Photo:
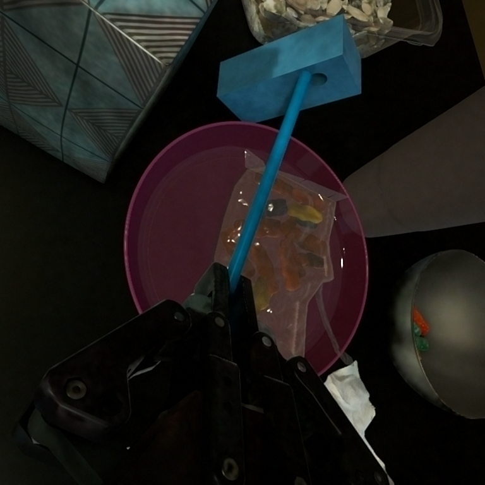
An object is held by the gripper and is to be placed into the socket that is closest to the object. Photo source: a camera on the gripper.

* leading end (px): (306, 74)
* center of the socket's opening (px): (317, 79)
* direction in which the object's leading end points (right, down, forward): [0.33, -0.89, 0.31]
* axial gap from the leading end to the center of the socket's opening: 3.1 mm
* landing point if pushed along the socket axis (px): (306, 70)
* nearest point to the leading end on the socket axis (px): (317, 83)
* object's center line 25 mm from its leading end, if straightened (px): (305, 109)
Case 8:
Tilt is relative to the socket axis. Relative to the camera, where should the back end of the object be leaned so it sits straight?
Away from the camera
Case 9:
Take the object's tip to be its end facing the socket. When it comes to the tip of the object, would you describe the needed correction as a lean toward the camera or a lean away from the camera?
Toward
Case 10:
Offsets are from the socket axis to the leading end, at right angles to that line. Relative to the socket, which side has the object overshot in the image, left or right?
Left
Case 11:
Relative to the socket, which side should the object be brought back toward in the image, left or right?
Right
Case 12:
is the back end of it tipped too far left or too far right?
left
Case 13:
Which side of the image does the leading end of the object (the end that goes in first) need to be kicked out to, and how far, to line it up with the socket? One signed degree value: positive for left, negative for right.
14°
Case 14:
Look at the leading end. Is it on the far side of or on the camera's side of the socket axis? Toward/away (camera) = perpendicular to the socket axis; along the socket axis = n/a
camera's side
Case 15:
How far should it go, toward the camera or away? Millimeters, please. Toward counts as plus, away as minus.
-8.8 mm
